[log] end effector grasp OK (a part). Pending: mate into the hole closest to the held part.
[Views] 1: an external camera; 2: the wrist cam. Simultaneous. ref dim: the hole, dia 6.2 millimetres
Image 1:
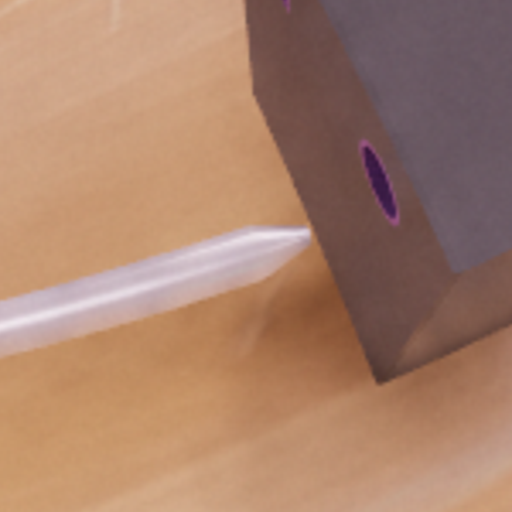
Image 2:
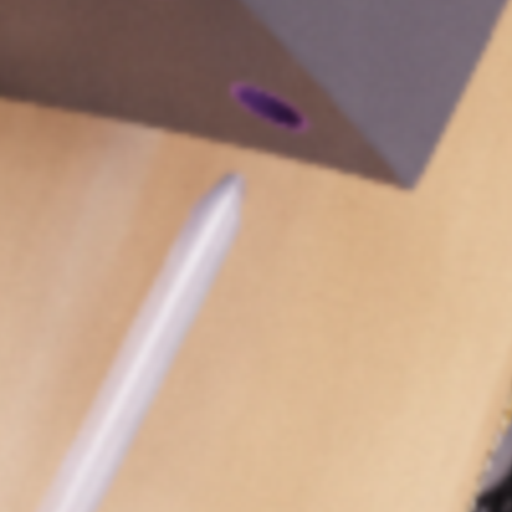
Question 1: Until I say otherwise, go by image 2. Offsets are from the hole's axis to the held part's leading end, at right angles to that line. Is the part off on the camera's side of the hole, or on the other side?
the other side

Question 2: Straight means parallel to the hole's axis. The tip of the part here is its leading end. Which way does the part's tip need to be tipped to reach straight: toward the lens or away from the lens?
Toward the lens, by 4.6°.

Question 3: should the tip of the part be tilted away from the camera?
no

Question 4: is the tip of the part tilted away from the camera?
yes
